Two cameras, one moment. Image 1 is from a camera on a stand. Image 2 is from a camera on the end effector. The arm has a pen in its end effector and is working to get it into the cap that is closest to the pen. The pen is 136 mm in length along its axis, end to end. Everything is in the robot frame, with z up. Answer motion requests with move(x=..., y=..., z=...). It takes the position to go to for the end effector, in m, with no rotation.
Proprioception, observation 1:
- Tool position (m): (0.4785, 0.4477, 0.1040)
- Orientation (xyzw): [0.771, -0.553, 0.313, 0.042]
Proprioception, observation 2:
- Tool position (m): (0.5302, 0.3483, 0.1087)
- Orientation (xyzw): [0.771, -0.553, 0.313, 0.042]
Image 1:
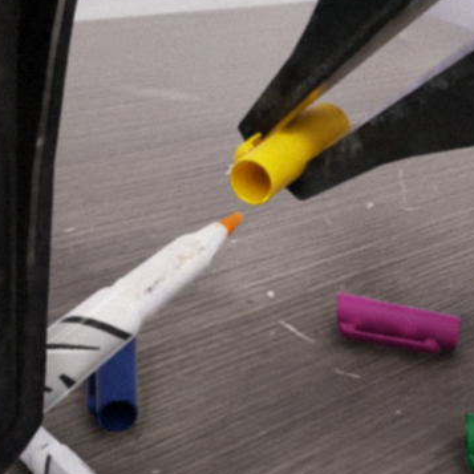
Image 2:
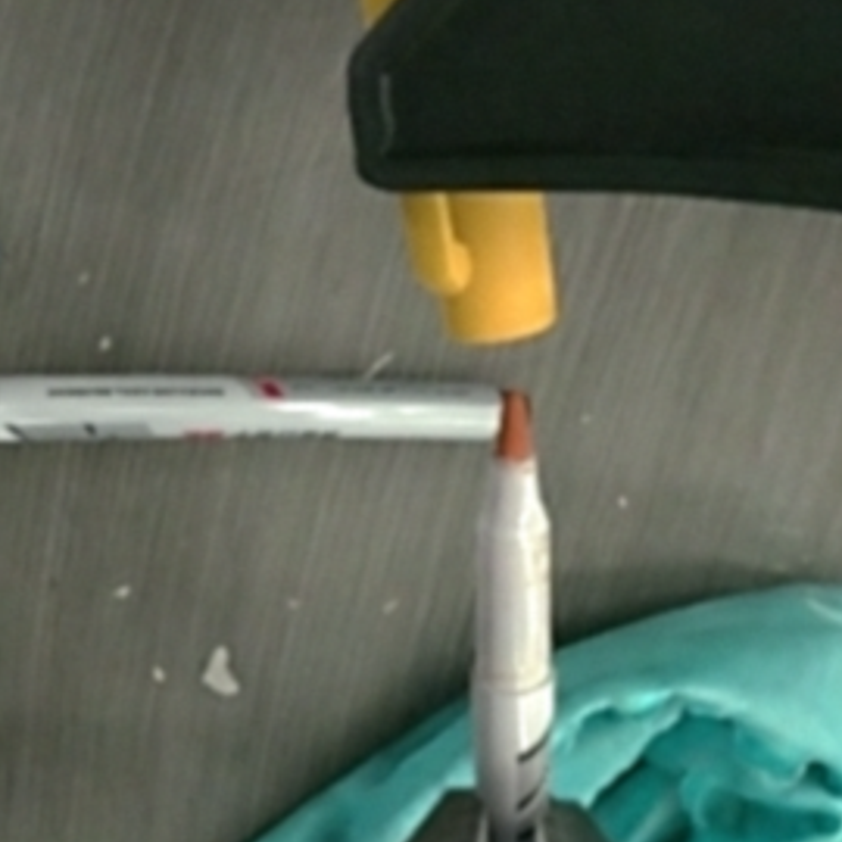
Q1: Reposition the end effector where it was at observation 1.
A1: move(x=0.4785, y=0.4477, z=0.1040)
